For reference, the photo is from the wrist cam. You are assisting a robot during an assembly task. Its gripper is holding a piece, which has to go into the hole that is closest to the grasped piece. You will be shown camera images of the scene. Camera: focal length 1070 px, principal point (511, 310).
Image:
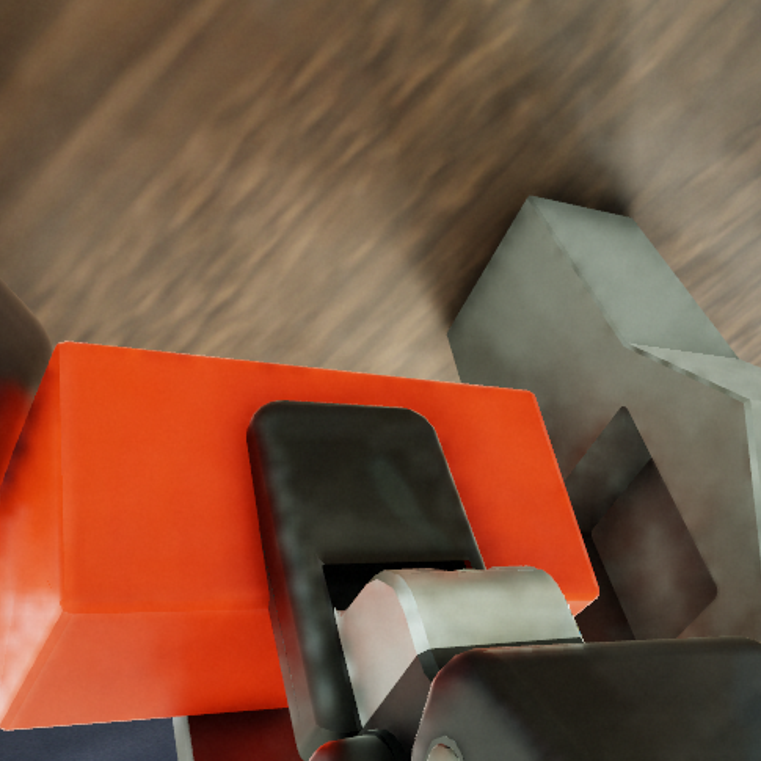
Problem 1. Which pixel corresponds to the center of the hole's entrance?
(611, 558)
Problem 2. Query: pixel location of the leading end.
(510, 541)
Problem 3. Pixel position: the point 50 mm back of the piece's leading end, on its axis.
(119, 536)
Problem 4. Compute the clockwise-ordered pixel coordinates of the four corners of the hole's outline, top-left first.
(624, 402), (720, 593), (597, 718), (526, 531)
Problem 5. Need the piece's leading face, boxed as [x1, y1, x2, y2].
[436, 387, 605, 694]
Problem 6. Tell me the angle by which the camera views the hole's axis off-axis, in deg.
52 deg
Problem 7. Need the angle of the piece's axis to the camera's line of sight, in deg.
56 deg
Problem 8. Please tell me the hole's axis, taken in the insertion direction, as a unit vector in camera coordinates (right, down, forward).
[0.84, 0.13, 0.53]
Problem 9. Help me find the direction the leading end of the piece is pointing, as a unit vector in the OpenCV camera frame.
[0.83, 0.13, 0.55]
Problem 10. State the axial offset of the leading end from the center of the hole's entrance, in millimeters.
14 mm
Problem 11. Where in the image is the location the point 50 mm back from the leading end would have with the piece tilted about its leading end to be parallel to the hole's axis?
(116, 535)
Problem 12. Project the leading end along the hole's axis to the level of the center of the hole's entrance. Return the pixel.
(598, 542)
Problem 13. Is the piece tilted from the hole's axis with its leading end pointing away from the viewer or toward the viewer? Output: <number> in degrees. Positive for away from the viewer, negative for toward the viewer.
+1
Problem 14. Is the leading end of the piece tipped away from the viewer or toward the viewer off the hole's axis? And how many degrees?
away, 1 deg
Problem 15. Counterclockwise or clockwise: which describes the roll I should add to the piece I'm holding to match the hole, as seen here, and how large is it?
Counterclockwise, 7°.
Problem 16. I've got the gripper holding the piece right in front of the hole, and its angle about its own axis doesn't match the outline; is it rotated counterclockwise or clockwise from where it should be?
It's rotated 7° clockwise from where it should be.
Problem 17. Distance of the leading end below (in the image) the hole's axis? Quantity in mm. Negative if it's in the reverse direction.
-2
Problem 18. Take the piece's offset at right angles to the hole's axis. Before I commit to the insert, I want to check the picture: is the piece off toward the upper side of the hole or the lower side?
It's off toward the upper side in the picture.
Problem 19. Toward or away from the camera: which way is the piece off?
Away from the camera
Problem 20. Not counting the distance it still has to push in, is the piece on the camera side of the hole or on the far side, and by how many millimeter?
On the far side, 3 mm.
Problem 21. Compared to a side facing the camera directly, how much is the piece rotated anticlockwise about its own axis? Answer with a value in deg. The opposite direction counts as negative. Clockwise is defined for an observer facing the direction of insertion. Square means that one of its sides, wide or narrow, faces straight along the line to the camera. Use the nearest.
+29
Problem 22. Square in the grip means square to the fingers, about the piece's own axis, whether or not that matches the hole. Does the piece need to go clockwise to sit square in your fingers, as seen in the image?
No
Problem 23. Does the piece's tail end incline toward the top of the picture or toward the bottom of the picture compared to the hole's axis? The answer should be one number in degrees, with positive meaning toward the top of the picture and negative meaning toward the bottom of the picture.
0
